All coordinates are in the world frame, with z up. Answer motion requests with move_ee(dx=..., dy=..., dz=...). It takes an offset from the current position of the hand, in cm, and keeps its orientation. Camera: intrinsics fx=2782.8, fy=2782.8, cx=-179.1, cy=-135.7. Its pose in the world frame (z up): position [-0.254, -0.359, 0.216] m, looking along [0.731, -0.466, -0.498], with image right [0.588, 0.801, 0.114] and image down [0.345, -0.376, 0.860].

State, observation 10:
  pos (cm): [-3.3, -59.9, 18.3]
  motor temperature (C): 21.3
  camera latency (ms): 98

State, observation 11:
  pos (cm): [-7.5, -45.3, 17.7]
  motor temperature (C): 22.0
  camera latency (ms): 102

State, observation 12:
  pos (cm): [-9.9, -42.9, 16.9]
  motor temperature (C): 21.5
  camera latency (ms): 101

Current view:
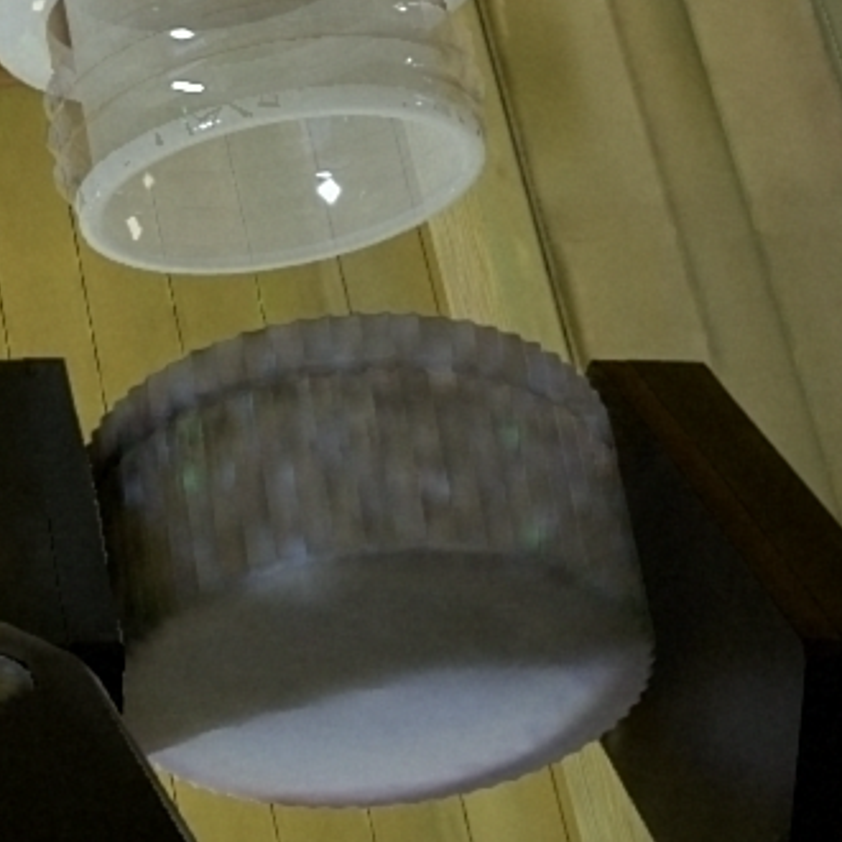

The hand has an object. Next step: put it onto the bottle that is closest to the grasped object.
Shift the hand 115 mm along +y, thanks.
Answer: move_ee(dx=0.0, dy=11.5, dz=0.0)
